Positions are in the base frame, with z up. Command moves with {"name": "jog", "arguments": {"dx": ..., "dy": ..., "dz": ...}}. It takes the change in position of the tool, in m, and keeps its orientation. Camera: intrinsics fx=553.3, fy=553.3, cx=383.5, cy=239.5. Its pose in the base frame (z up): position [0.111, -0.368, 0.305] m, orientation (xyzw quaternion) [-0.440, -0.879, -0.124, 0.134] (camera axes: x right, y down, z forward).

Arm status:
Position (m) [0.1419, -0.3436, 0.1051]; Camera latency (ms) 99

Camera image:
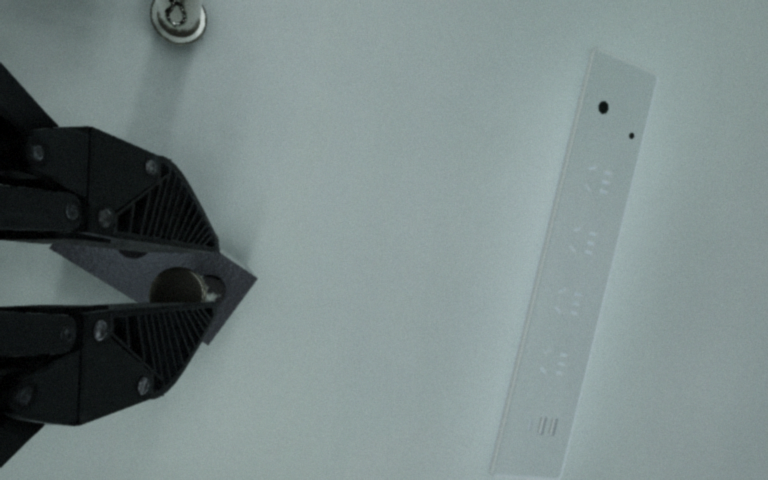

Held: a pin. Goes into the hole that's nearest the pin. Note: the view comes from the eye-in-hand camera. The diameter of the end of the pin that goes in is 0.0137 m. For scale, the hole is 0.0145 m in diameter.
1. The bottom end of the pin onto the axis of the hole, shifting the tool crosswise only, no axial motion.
{"name": "jog", "arguments": {"dx": 0.0000, "dy": 0.0000, "dz": 0.0000}}

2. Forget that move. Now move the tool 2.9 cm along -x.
{"name": "jog", "arguments": {"dx": -0.0290, "dy": 0.0000, "dz": 0.0000}}
